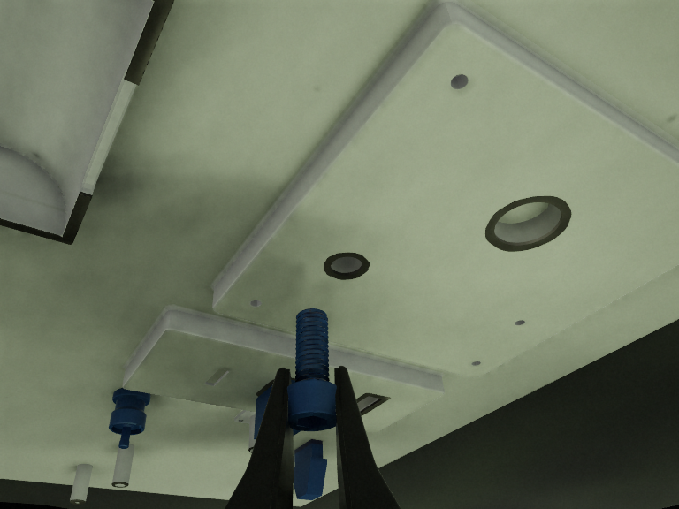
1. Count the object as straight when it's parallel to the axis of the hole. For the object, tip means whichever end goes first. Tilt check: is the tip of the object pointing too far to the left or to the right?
right
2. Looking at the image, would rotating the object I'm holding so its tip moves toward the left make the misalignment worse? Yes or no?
No
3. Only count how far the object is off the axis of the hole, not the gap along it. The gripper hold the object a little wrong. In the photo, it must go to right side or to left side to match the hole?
Right side
